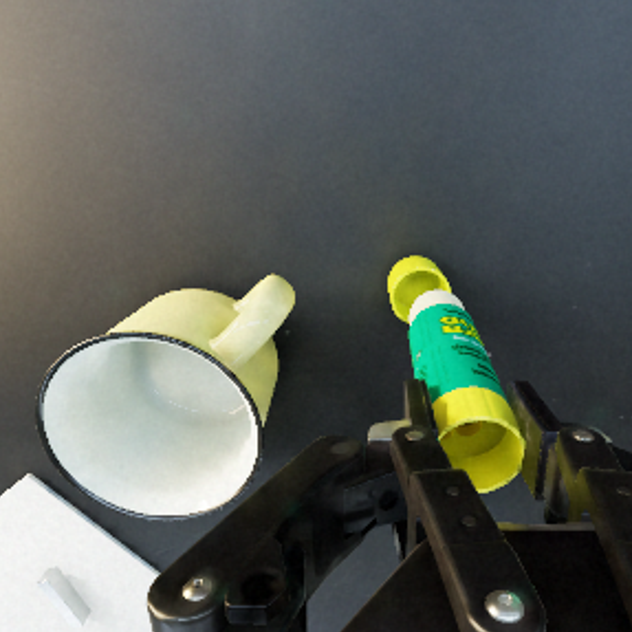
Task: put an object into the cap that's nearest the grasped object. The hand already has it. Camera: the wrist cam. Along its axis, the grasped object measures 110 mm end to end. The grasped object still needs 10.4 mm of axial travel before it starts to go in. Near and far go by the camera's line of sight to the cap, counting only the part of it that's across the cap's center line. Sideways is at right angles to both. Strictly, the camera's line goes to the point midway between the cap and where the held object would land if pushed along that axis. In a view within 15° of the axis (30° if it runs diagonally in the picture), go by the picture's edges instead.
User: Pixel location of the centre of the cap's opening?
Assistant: (420, 297)
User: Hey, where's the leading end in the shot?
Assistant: (435, 313)
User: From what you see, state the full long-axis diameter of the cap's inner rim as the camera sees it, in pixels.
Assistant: 55
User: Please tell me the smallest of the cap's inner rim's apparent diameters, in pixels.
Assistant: 51
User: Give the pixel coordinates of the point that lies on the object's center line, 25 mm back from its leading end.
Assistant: (441, 334)
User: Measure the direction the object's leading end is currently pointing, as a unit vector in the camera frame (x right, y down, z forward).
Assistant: [0.00, -0.48, 0.88]
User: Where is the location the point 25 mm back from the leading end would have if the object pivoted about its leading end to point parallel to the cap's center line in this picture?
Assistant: (443, 330)
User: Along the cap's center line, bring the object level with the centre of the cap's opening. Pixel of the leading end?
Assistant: (432, 306)
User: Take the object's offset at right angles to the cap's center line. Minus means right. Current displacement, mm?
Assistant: -4 mm
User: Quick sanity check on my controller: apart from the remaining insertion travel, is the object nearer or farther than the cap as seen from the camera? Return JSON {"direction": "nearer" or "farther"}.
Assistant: {"direction": "farther"}
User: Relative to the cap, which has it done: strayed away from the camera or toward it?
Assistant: away
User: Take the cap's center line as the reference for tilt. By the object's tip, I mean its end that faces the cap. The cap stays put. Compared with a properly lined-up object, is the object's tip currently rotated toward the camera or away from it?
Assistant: The tip is rotated 4° toward the camera.
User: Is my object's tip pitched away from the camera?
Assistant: No.
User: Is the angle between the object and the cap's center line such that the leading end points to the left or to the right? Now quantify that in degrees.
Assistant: 4 degrees right
